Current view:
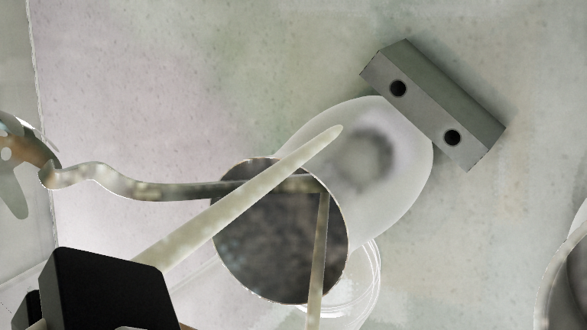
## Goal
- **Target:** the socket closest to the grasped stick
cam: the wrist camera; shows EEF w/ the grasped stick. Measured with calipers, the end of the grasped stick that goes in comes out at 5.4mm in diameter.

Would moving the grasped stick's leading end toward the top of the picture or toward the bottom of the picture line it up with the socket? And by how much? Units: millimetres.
5 mm down
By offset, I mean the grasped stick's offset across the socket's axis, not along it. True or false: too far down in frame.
False
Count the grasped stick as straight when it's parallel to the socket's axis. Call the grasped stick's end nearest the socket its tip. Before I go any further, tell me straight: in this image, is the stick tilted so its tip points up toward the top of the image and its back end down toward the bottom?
No
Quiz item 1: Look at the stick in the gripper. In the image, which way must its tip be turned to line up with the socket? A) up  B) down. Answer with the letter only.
A
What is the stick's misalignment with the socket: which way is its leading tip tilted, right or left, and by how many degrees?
Left, 10 degrees
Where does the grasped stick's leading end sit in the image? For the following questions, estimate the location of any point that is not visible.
(340, 127)
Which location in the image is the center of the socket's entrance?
(398, 88)
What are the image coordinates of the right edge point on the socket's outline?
(405, 89)
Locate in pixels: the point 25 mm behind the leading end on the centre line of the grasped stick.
(327, 136)
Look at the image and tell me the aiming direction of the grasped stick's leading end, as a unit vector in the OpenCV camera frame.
[0.28, -0.21, 0.94]
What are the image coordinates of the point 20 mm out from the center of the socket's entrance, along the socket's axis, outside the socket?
(387, 95)
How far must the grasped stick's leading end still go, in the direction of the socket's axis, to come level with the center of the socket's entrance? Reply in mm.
112 mm
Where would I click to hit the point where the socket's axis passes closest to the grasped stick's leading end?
(323, 134)
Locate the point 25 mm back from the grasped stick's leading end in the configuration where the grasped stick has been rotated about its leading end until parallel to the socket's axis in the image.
(318, 141)
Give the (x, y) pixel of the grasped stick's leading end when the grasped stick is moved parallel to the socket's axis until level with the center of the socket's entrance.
(412, 82)
